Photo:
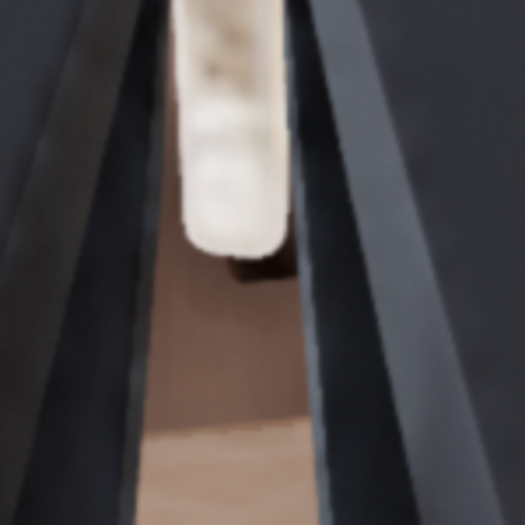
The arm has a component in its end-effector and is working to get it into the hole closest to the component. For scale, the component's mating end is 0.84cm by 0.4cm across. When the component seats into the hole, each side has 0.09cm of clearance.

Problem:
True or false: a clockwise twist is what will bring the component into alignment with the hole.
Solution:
False

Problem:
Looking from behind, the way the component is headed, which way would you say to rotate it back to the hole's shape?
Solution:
Counterclockwise.

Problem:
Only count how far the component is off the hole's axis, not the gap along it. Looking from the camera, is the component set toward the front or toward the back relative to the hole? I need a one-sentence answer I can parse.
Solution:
It is set toward the front.

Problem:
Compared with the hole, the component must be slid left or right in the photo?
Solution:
Right

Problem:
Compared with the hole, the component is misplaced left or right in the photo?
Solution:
Left

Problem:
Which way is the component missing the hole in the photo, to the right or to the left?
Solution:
It's missing it to the left.

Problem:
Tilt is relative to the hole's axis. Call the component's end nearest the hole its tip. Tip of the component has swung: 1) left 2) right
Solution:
1
